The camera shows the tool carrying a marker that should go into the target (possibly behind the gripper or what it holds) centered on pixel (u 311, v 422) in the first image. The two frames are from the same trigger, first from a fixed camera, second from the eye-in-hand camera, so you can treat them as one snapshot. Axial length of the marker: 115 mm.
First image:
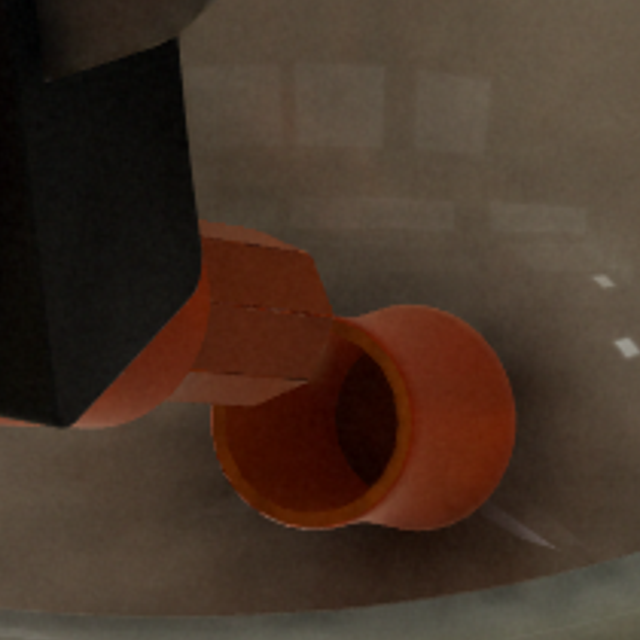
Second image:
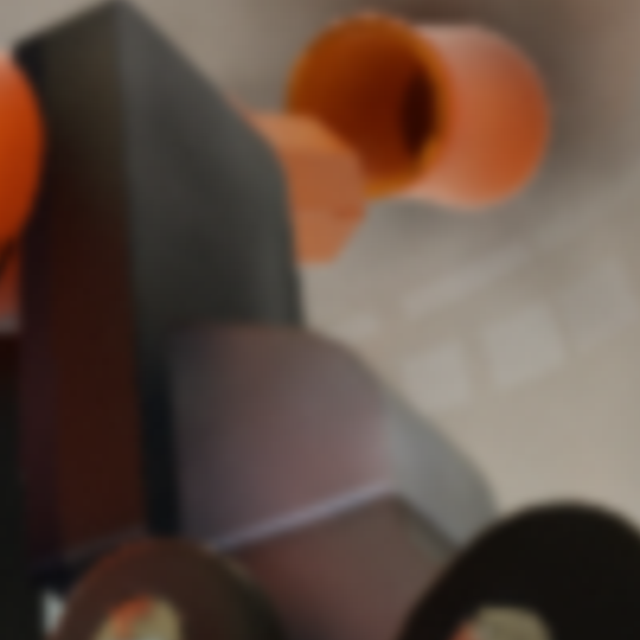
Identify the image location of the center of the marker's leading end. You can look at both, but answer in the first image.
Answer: [252, 317]
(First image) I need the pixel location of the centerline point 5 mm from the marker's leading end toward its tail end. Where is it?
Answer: [224, 314]
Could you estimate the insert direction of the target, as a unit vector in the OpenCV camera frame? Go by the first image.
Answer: [0.23, -0.05, 0.97]
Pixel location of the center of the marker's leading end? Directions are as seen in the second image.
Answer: [294, 194]
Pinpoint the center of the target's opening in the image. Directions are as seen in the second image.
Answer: [364, 107]
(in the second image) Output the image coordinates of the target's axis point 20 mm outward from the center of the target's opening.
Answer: [273, 98]
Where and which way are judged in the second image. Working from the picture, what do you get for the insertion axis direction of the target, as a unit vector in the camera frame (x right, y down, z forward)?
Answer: [0.51, -0.03, 0.86]
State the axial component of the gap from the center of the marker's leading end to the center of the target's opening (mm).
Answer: 20.0 mm
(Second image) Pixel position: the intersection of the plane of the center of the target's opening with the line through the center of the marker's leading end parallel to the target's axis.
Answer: [384, 194]
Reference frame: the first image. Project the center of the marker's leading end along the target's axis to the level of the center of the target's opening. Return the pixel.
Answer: [339, 320]
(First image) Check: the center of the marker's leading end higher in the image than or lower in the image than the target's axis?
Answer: higher
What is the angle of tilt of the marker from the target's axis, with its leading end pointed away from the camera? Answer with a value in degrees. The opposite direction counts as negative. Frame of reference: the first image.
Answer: -4
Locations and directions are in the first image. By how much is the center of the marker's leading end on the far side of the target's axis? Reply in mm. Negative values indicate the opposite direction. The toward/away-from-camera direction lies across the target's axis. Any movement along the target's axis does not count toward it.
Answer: -2.5
